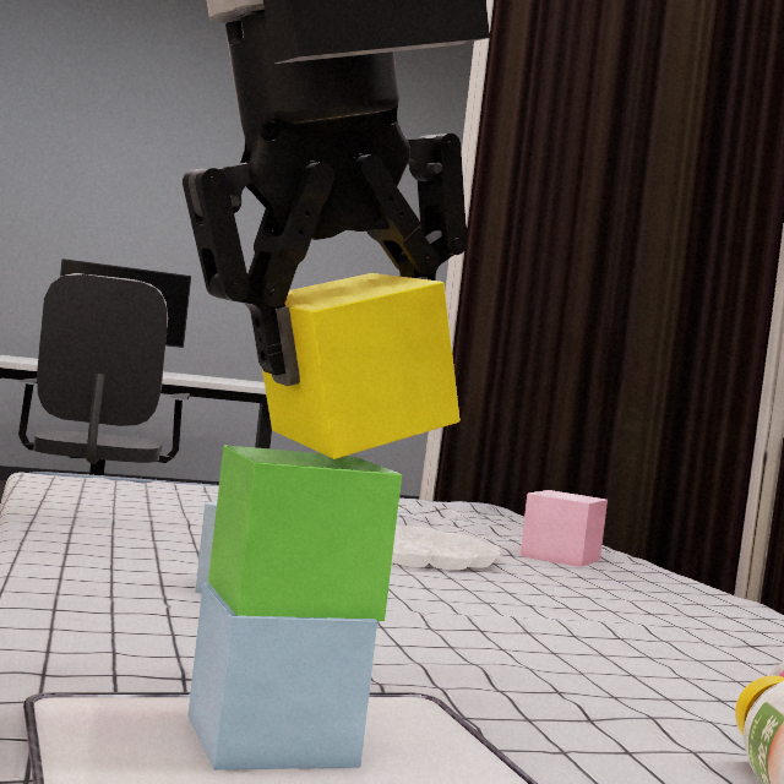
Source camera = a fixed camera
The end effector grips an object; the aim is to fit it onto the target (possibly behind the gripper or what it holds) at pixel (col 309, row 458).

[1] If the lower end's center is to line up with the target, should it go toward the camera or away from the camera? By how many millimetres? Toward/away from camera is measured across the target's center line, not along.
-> Can't tell exactly from this view: somewhere between 23.0 mm toward and 2.0 mm away. I'd look again from closer, or from another side.

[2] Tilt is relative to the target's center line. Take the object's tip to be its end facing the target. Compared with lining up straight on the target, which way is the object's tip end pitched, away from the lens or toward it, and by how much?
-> Away from the lens, 13°

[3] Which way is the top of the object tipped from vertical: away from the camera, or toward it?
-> toward

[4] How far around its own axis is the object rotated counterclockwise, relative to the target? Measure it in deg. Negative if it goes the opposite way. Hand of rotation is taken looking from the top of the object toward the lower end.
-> +10

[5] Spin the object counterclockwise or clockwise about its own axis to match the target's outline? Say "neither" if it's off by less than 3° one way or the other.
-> Clockwise

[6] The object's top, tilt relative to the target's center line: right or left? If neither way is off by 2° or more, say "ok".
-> Left

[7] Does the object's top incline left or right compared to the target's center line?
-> Left

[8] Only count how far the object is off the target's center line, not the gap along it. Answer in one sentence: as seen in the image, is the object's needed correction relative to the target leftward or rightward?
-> Its needed correction is leftward.

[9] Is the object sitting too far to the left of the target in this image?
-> No
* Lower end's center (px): [363, 427]
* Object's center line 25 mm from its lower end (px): [357, 379]
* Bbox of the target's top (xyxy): [222, 444, 403, 473]
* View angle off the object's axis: 74°
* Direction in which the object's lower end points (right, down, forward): [0.13, 0.96, 0.25]
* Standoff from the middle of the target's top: 17.3 mm
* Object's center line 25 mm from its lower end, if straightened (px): [369, 377]
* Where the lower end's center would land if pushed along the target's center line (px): [359, 461]
